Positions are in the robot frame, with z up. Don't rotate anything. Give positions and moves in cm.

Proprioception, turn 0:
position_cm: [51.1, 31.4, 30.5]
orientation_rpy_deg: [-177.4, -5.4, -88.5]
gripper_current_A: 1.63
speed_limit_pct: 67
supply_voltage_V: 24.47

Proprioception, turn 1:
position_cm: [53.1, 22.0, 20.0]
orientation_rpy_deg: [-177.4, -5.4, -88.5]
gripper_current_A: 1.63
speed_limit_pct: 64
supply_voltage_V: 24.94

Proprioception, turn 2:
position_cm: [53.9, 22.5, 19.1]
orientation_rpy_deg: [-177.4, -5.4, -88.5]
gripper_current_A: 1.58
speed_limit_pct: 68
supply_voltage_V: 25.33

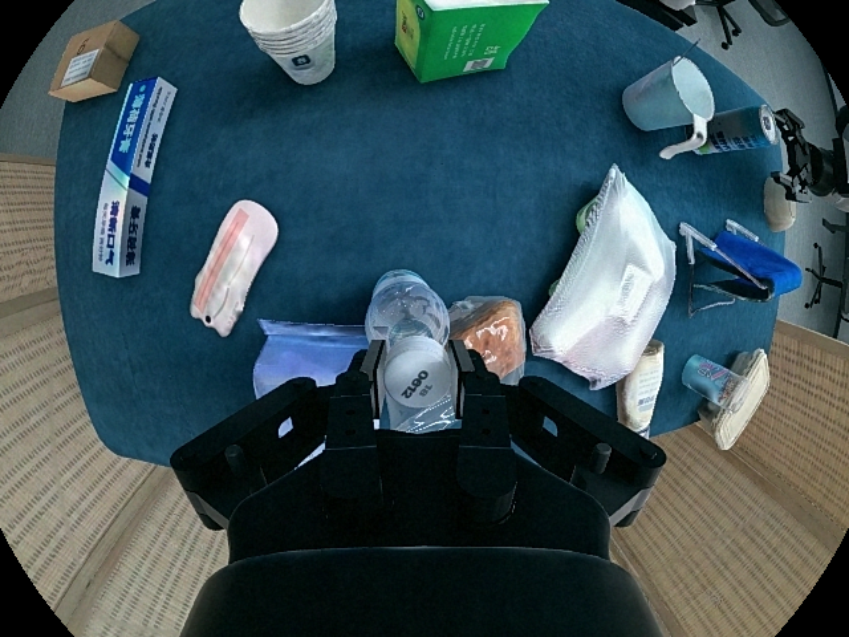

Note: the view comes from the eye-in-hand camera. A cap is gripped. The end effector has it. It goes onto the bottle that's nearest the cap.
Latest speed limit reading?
68%
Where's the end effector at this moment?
[53.9, 22.5, 19.1]
